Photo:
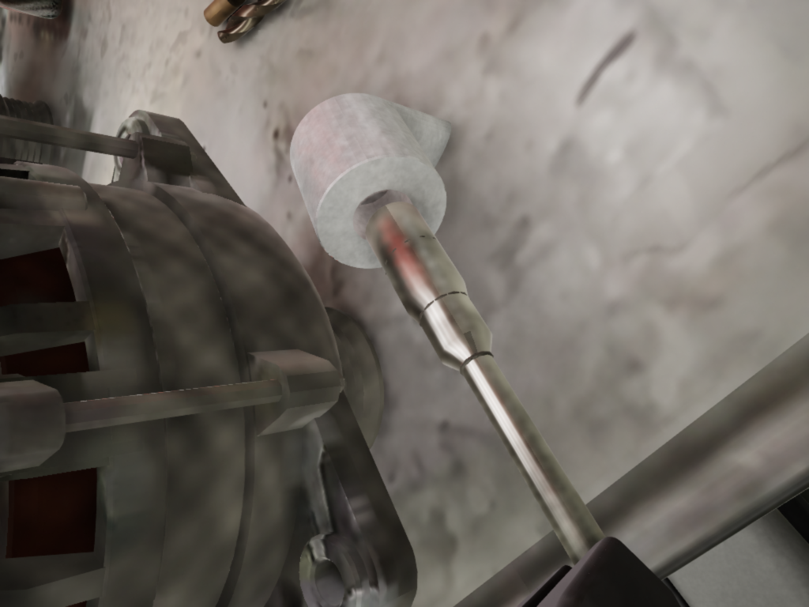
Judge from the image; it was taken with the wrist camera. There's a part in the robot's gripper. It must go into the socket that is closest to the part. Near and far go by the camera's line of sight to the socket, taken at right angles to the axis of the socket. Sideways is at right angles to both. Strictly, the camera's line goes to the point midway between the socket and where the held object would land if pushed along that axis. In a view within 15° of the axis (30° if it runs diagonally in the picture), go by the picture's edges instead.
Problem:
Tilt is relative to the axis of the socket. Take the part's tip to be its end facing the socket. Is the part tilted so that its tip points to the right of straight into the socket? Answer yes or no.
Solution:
no
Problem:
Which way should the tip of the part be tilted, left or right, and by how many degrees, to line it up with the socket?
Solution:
Right, 3 degrees
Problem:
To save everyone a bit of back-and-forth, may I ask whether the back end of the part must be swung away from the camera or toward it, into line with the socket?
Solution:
Toward
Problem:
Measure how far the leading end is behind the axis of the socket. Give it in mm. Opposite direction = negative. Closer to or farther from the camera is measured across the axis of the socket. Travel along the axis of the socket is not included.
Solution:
1.7
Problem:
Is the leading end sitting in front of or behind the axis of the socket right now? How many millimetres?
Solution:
Behind, 1.7 mm
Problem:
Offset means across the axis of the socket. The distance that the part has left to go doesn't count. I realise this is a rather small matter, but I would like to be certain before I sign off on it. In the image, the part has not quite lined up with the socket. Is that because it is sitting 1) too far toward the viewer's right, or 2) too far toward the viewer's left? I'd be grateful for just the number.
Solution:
1
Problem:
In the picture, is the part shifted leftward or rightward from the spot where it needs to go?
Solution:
It's shifted rightward.
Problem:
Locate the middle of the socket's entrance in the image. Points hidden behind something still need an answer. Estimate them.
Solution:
(383, 216)
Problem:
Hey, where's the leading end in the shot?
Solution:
(391, 223)
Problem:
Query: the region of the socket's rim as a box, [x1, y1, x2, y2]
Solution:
[352, 189, 413, 242]
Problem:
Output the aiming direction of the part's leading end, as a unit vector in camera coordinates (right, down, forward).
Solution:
[-0.41, -0.72, 0.56]
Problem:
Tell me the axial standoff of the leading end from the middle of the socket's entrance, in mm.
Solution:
1.6 mm
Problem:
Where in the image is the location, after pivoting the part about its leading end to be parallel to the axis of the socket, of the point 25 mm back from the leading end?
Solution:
(424, 289)
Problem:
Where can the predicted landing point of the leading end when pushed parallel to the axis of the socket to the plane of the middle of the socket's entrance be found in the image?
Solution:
(389, 219)
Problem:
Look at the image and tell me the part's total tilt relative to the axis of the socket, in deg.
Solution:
8°
